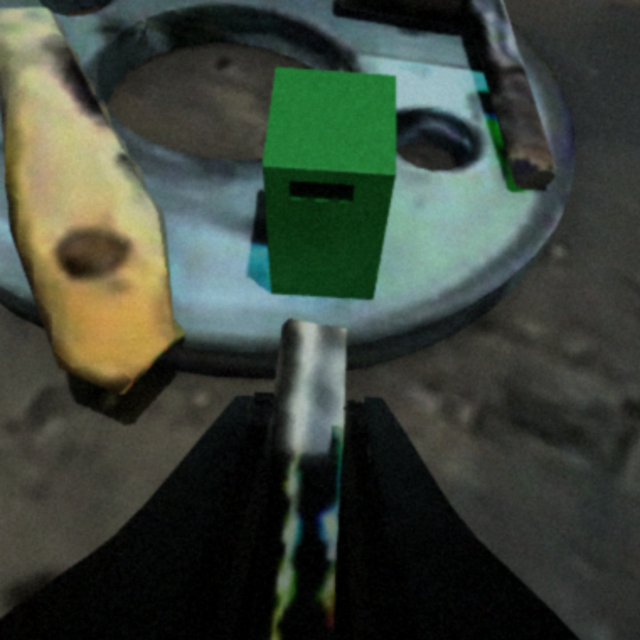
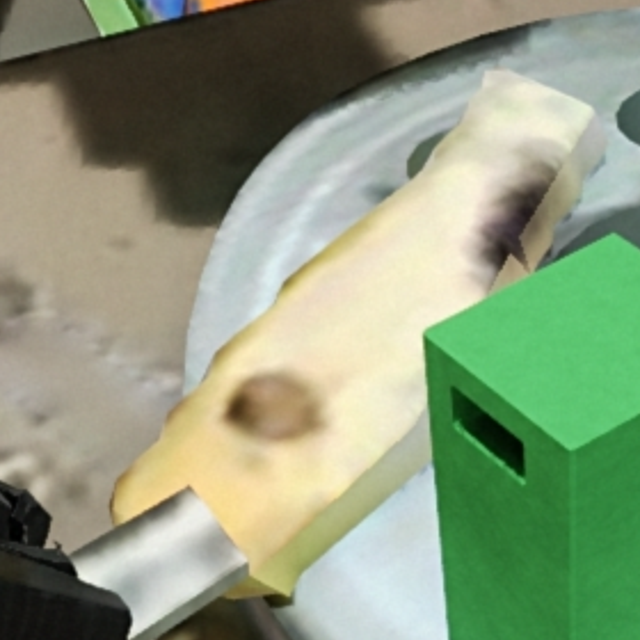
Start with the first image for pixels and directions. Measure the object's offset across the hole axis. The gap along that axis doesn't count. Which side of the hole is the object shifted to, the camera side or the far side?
The camera side, 6.3 mm.
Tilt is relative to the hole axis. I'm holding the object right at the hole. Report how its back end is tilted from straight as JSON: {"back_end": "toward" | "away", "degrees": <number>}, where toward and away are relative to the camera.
{"back_end": "away", "degrees": 6}
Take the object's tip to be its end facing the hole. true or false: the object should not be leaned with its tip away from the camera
false
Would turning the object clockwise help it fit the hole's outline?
No.
